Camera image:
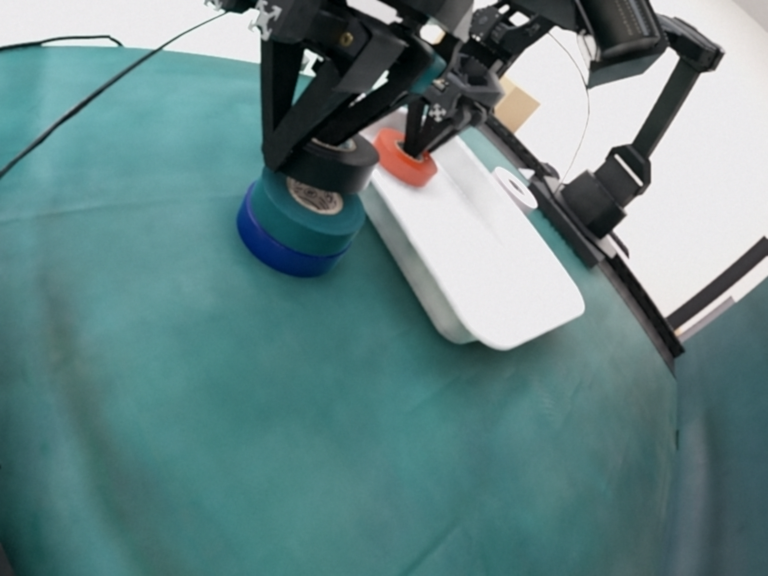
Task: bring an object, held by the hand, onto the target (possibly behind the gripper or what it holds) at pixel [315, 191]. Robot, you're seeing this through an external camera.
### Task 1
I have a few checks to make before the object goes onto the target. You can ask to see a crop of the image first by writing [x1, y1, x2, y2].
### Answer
[240, 70, 430, 260]
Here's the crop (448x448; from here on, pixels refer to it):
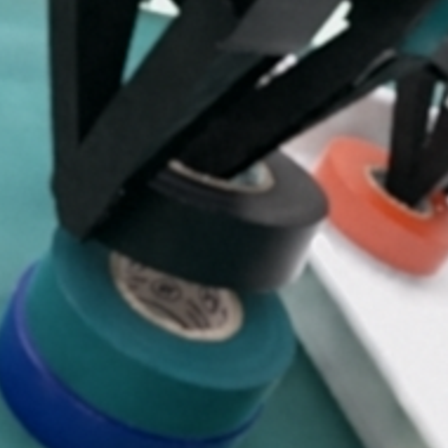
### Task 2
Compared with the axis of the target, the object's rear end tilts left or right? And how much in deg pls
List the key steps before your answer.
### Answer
Bottom at x=177, y=216
10 mm back along its center line: x=191, y=183
If it were straight, that would be at x=195, y=186
The difference has a component of 5.0 px left
At about 3.9 px/mm, that's 5.0 / 3.9 = 1.3 mm
Its rear end leans asin(1.3 / 10) = 7° that way, so its bottom points right
Answer: 7° left
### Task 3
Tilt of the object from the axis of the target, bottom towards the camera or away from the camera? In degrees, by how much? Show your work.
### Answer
If it were straight, the object would be seen about 62° from end-on
It's seen about 67° from end-on
Its rear end leans 67 - 62 = 5° away from the camera, so its bottom points towards the camera
Answer: 5° towards
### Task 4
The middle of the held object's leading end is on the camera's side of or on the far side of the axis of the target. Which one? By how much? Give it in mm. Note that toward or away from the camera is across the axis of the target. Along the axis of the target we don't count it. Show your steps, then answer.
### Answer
Bottom at x=177, y=216, target at x=178, y=286
Gap along the axis ≈ 11.2 mm
Pushed straight on, it lands at x=158, y=248
Its miss has a component of 22.4 px away from the camera
Scale that way ≈ 1.99 px/mm
Offset = 22.4 / 1.99 = 11.3 mm
Answer: 11.3 mm to the far side
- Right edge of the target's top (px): x=295, y=355
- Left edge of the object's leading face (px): x=56, y=165
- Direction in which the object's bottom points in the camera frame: [-0.44, 0.69, 0.57]
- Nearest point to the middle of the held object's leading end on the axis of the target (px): x=199, y=254
